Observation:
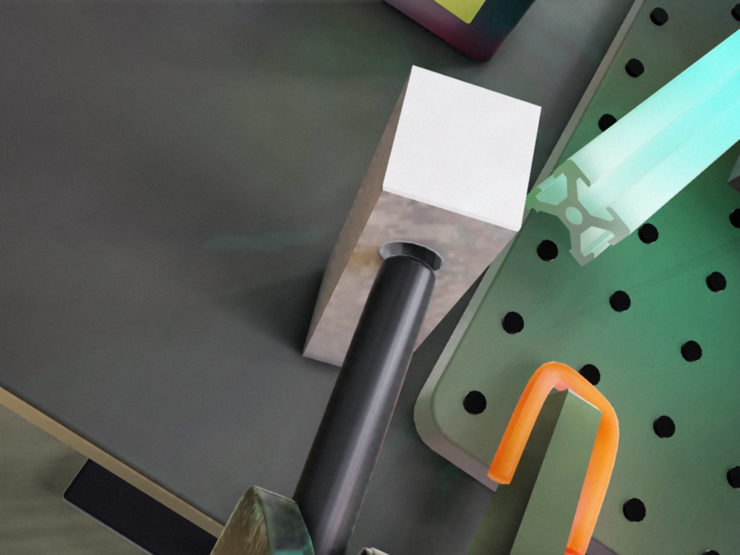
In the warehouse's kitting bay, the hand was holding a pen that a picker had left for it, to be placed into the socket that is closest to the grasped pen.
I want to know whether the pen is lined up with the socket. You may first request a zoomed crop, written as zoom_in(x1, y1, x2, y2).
zoom_in(290, 160, 590, 460)
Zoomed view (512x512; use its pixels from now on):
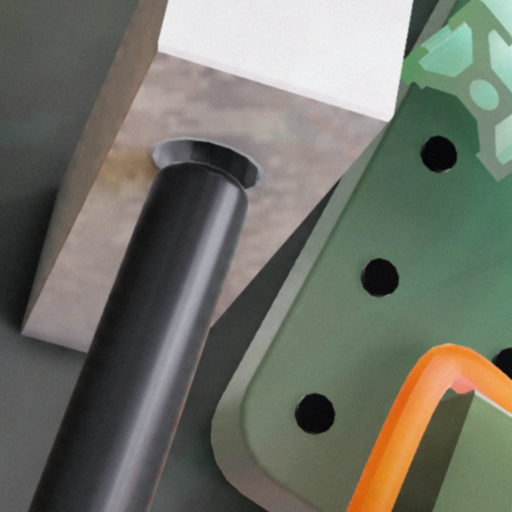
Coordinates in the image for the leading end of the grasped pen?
[205, 182]
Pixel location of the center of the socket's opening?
[206, 166]
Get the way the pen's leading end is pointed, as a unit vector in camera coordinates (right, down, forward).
[0.31, -0.81, 0.50]
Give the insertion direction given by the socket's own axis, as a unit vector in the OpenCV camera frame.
[0.22, -0.88, 0.41]
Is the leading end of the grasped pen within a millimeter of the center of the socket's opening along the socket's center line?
Yes
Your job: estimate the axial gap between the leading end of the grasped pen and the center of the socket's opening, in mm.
1
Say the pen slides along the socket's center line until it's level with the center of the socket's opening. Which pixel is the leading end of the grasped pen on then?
[207, 175]
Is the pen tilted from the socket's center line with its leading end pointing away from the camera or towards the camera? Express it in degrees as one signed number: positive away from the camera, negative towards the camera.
6
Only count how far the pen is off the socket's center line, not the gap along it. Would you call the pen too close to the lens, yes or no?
No
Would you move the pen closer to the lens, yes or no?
Yes
